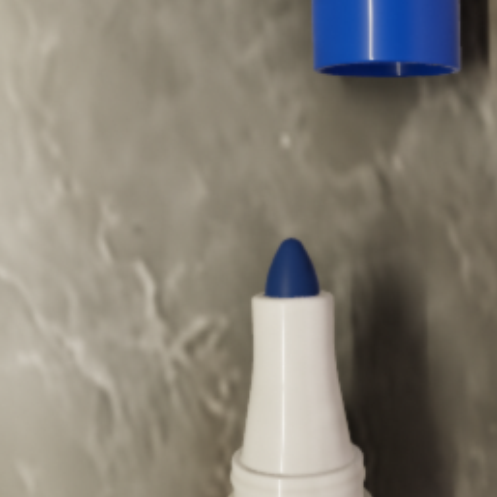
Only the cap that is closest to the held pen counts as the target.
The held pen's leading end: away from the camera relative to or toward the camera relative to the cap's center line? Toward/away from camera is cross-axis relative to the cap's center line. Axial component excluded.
toward

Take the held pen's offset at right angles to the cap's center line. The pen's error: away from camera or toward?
Toward the camera.

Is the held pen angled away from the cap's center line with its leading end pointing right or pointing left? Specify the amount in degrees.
right, 1 deg

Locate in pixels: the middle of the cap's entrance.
(387,70)

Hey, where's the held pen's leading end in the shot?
(291,237)

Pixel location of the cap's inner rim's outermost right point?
(451,71)

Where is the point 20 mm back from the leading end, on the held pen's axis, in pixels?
(297,461)

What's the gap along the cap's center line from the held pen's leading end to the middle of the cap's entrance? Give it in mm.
15.4 mm

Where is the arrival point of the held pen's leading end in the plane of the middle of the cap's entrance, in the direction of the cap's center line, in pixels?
(284,56)

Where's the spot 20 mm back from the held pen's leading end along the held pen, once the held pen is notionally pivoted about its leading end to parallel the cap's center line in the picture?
(300,456)

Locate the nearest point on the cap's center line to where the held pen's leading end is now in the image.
(389,222)
